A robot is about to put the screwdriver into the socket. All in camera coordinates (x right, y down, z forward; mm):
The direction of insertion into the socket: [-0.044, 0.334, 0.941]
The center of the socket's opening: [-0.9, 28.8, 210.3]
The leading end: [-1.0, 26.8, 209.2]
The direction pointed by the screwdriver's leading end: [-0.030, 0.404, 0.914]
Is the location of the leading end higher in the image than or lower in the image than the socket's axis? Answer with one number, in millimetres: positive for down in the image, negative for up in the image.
-1.5

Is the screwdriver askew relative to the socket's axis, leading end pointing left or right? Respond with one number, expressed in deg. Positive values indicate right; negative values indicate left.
1

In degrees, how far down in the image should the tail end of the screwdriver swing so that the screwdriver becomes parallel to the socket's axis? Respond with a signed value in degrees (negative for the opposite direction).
4

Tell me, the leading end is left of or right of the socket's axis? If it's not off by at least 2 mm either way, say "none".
none
